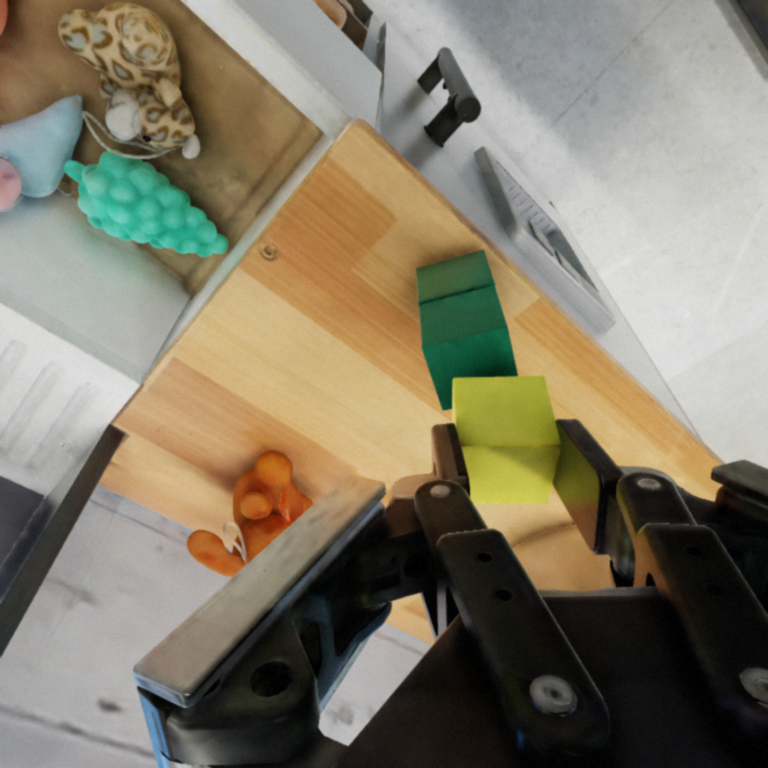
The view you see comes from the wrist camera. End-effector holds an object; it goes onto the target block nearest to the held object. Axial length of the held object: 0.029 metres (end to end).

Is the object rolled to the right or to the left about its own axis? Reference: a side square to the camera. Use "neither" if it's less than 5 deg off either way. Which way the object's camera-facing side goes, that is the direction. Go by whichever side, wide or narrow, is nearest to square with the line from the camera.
Right
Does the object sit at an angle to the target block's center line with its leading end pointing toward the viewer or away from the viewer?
Toward
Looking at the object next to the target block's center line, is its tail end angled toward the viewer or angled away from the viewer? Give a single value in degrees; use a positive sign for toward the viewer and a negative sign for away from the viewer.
-4
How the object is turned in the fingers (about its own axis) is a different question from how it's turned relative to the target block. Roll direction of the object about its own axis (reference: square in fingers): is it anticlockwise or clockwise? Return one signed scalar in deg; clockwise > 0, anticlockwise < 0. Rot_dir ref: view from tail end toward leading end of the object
-1
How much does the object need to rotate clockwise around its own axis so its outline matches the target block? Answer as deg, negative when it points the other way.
-14
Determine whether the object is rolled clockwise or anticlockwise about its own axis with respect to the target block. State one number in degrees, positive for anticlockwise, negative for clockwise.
-14
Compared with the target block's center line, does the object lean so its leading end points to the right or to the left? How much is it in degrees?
3 deg right
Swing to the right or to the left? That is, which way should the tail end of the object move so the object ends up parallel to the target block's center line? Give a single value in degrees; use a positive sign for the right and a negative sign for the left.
+3
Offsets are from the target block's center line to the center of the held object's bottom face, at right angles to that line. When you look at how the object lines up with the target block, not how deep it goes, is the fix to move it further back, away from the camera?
No
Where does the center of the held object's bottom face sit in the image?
(495, 407)
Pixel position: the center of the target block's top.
(473, 372)
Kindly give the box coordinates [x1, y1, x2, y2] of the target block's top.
[420, 326, 522, 412]
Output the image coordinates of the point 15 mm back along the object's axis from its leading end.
(500, 440)
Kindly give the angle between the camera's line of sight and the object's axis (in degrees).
46
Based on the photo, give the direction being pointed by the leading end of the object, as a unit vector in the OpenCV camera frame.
[0.04, -0.69, 0.73]
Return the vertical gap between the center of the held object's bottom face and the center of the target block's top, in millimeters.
9
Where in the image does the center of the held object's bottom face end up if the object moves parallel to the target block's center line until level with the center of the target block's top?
(491, 389)
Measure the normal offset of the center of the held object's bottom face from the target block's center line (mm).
11
